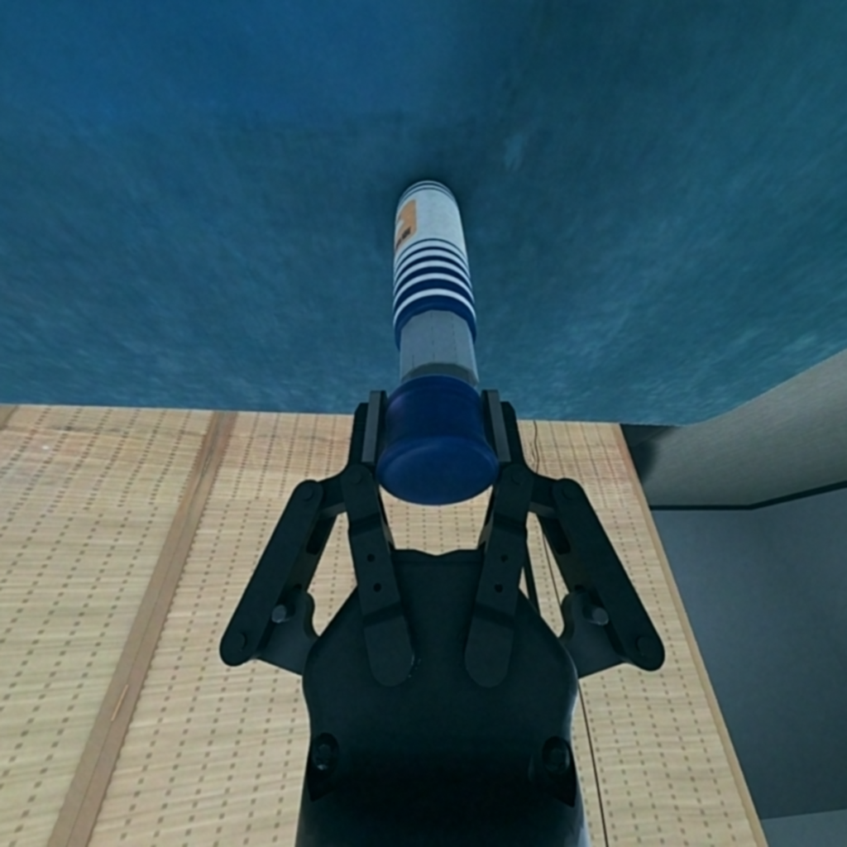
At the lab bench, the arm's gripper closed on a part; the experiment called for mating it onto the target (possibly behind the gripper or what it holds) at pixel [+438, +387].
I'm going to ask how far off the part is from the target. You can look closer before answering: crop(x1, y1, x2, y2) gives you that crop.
crop(330, 310, 550, 530)
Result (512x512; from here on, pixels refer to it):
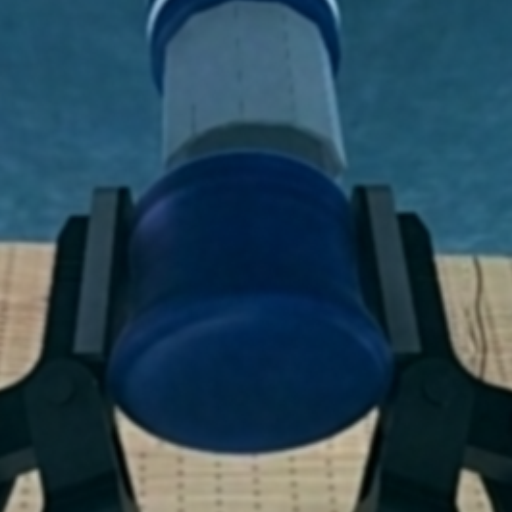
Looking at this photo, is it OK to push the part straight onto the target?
No. Tilt the part's rear end 11 degrees away from the camera, pivoting on its leading end. Shift the part 3.3 mm right and 1.1 mm away from the camera. Then slide it straight on.
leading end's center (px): (241, 237)
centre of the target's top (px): (252, 180)
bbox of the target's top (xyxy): [162, 118, 345, 229]
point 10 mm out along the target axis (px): (255, 218)
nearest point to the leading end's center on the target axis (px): (256, 239)
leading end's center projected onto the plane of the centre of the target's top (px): (237, 178)
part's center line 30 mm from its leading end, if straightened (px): (248, 373)
